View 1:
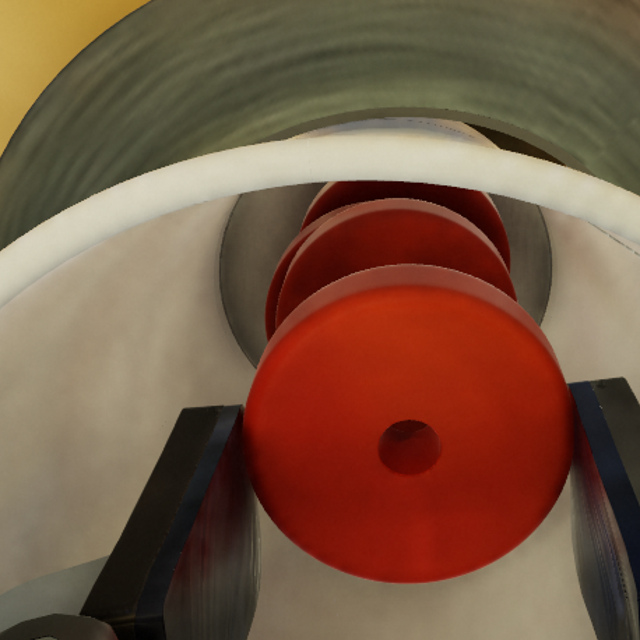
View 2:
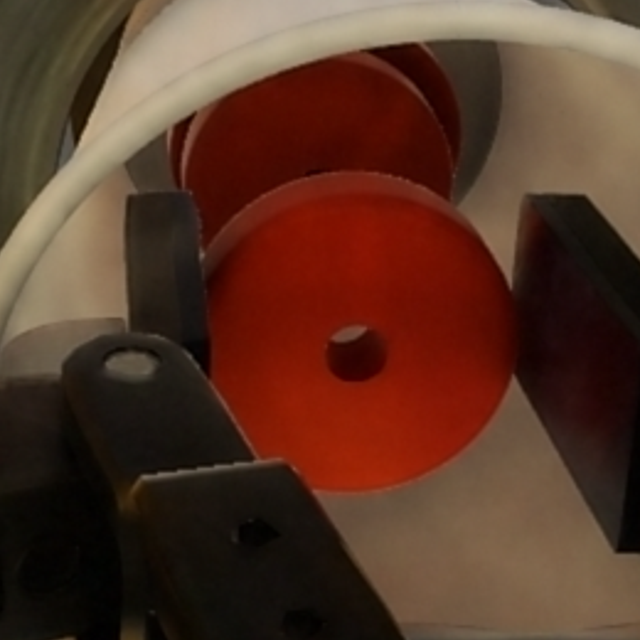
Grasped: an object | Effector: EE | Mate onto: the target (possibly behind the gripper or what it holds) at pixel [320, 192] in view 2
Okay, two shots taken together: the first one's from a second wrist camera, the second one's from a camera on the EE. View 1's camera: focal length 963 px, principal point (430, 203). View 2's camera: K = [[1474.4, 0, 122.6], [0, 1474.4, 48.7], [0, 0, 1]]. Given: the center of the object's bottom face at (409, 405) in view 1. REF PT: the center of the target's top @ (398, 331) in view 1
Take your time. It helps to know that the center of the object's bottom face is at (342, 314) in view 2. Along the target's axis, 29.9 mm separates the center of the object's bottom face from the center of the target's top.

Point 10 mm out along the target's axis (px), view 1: (398, 358)
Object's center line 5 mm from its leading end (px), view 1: (409, 426)
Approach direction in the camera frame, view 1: [-0.04, -0.26, 0.97]
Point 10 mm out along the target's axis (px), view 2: (330, 222)
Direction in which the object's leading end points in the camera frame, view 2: [-0.02, -0.28, 0.96]
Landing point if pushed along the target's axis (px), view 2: (309, 210)
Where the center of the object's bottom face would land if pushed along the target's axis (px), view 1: (405, 313)
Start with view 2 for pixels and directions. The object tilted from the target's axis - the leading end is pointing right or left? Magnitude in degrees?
1.0° left
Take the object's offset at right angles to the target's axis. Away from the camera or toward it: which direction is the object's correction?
Toward the camera.
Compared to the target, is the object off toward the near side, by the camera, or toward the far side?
Toward the far side, 2.1 mm.
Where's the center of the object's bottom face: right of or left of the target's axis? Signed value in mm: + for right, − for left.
-2.1
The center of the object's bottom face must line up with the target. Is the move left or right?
Right
